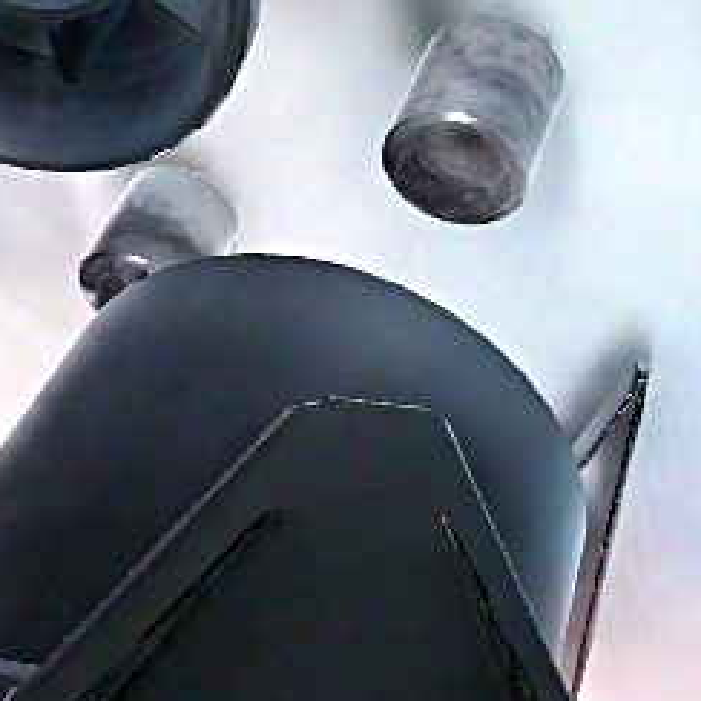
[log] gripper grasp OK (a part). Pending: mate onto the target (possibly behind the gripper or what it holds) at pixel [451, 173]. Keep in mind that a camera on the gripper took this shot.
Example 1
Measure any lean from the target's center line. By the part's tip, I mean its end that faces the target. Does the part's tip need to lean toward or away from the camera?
It needs to lean toward the camera.
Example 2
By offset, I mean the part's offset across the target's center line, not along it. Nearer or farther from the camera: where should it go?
farther
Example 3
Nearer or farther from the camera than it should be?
nearer
